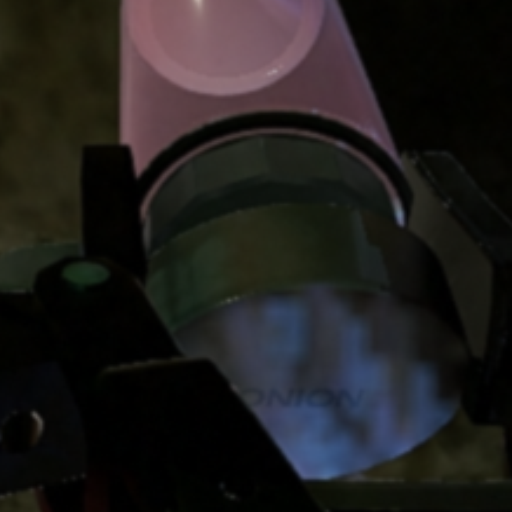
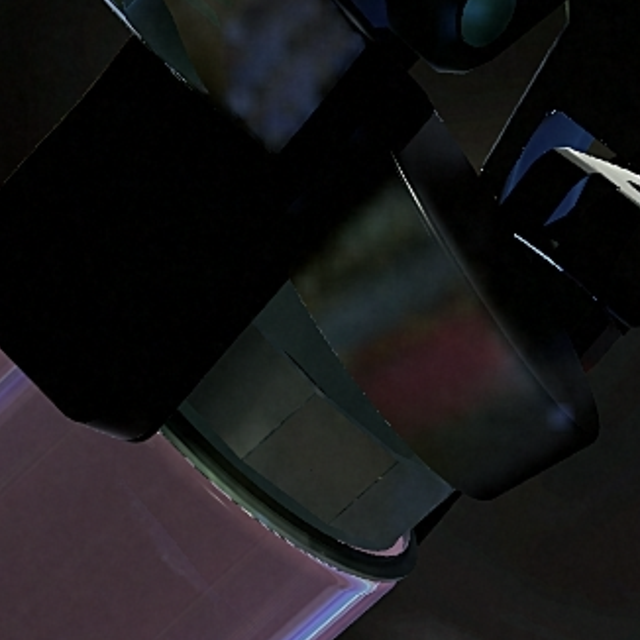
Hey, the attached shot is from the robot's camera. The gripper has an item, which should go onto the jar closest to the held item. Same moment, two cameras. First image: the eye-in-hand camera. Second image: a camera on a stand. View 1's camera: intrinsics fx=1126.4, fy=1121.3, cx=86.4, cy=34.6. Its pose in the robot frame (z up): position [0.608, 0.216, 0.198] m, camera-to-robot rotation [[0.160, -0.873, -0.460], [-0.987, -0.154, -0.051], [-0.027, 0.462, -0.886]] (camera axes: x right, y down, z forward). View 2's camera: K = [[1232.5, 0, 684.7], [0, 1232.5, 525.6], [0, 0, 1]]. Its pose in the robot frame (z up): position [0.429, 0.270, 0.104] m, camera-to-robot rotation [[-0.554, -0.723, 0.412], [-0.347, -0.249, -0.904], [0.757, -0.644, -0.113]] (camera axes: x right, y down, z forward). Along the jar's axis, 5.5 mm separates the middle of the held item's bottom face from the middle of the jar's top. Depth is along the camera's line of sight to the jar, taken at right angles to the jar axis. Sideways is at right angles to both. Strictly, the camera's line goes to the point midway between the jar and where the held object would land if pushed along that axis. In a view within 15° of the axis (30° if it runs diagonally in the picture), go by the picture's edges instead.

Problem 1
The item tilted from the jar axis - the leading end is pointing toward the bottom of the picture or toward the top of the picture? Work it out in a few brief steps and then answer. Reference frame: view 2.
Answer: Leading end at [378, 306]
10 mm back along its center line: [466, 255]
If it were straight, that would be at [454, 237]
The difference has a component of 20.8 px toward the bottom of the picture
At about 10.8 px/mm, that's 20.8 / 10.8 = 1.9 mm
Its tail end leans asin(1.9 / 10) = 11° that way, so its leading end points toward the top of the picture
Answer: up

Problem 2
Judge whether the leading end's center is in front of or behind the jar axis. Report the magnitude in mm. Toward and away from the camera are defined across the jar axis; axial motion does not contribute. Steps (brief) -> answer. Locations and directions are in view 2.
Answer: View 2: leading end at [378, 306], jar at [337, 342]
View 1: leading end at [281, 312], jar at [276, 284]
Let g be the gap along the axis, d the offset away from view 2's camera, and s the offset downward in view 2
s ≈ 0.1 mm
In view 2 it looks 5.3 mm out along the axis: 0.98 g + 0.22 d = 5.3
In view 1 it looks 0.0 mm across the axis (right is positive): 0.94 d + 0.33 s = 0.0
Solving: g = 5.4 mm, d = 0.0 mm
Answer: 0.0 mm
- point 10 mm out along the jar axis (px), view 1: [286, 335]
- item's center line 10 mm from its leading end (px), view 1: [294, 376]
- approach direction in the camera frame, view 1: [0.03, -0.46, 0.89]
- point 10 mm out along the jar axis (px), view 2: [411, 274]
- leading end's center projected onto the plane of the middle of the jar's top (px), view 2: [337, 343]
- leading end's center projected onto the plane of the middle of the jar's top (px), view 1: [276, 285]
